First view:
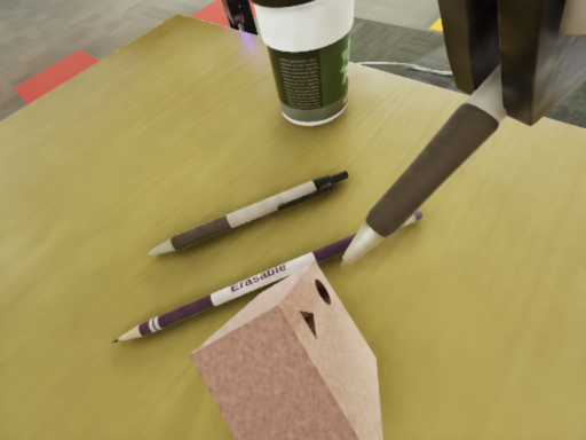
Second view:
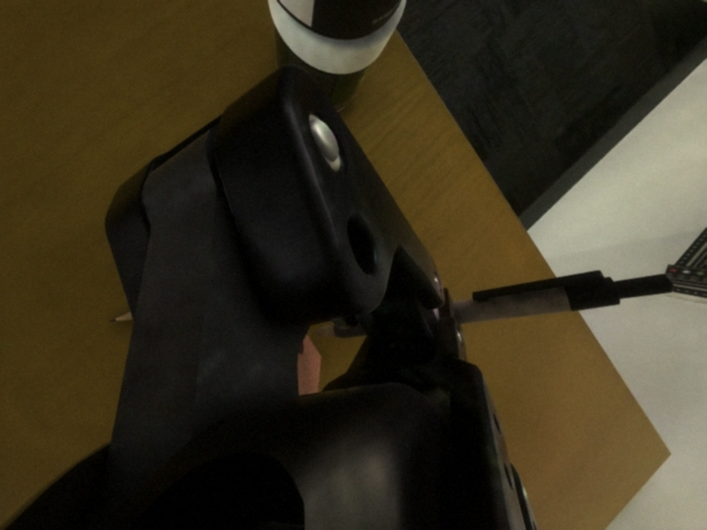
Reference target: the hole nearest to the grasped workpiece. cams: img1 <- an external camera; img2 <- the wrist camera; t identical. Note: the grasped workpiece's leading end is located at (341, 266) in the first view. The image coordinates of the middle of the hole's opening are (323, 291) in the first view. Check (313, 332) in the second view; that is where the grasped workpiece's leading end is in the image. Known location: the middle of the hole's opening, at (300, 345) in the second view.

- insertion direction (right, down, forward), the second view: [-0.97, 0.20, 0.16]

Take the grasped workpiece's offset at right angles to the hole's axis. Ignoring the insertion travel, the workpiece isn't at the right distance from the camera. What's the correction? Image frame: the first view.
Bring it closer to the camera.
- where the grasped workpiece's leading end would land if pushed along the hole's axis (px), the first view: (319, 278)
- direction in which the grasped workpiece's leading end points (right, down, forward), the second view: [-0.80, 0.24, 0.55]
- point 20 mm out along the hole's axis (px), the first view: (376, 261)

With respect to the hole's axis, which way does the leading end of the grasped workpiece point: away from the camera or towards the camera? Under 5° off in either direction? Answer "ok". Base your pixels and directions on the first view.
away

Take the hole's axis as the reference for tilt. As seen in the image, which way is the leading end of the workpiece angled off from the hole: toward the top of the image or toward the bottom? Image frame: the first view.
bottom

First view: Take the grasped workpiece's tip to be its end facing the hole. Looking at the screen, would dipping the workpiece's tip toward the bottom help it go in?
No
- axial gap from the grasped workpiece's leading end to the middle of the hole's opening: 8.8 mm
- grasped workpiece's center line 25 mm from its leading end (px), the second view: (348, 327)
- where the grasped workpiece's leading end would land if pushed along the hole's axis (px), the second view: (299, 335)
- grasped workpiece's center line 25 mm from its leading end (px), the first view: (390, 211)

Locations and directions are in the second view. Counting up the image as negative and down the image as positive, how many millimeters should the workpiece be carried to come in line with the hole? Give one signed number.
+6.0 mm

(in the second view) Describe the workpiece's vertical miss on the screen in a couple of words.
Too far up
